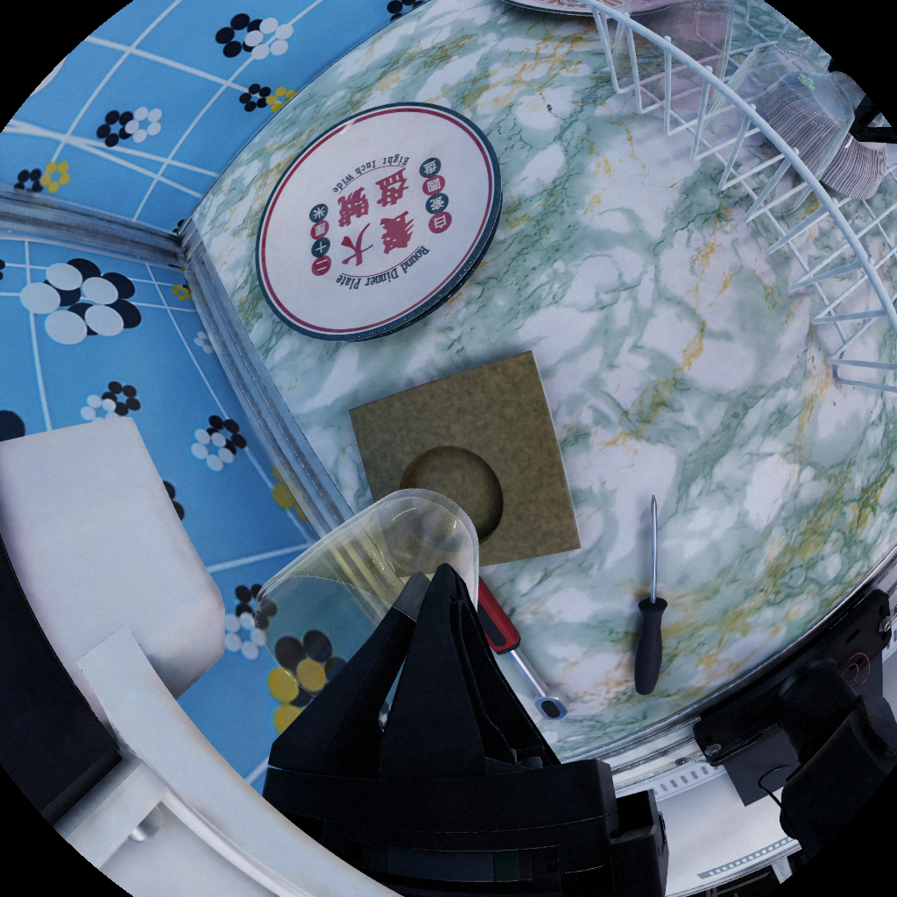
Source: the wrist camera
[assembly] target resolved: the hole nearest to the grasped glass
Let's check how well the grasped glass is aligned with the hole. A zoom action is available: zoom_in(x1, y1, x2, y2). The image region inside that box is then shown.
zoom_in(250, 360, 570, 680)
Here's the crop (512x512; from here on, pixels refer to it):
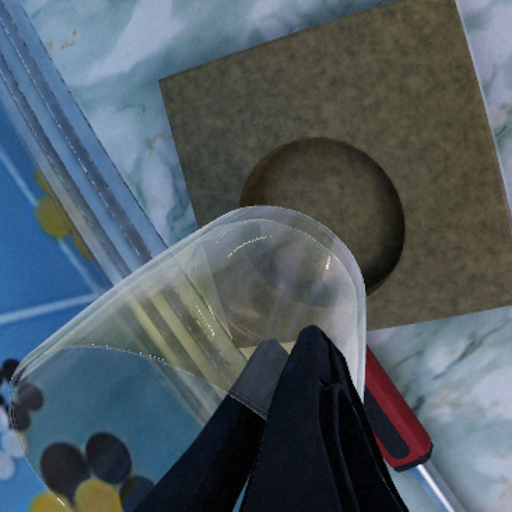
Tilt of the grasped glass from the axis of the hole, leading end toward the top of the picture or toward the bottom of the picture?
Up
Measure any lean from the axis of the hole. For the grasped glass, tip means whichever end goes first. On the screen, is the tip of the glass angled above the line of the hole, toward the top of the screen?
Yes
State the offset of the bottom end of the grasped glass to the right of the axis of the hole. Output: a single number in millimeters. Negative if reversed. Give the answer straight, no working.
-4.7
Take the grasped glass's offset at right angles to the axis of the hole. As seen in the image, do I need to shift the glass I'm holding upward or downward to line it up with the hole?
upward
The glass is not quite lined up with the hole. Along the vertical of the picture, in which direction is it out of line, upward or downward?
Downward
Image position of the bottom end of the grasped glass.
x=276, y=285
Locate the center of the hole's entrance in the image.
x=318, y=224
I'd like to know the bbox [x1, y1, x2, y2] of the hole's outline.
[238, 137, 405, 306]
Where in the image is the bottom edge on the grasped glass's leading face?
x=283, y=355
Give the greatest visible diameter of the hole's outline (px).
174 px
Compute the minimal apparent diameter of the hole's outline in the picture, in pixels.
161 px
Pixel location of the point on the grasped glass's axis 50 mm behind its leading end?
x=225, y=378
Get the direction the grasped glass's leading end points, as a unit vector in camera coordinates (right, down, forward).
[0.22, -0.30, 0.93]
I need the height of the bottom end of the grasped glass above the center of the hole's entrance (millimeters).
31.2 mm
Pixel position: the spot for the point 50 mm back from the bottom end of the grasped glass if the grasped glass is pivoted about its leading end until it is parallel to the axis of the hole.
x=208, y=345
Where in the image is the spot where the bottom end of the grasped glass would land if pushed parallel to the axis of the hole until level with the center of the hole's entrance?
x=306, y=259
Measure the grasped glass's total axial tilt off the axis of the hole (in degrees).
12°
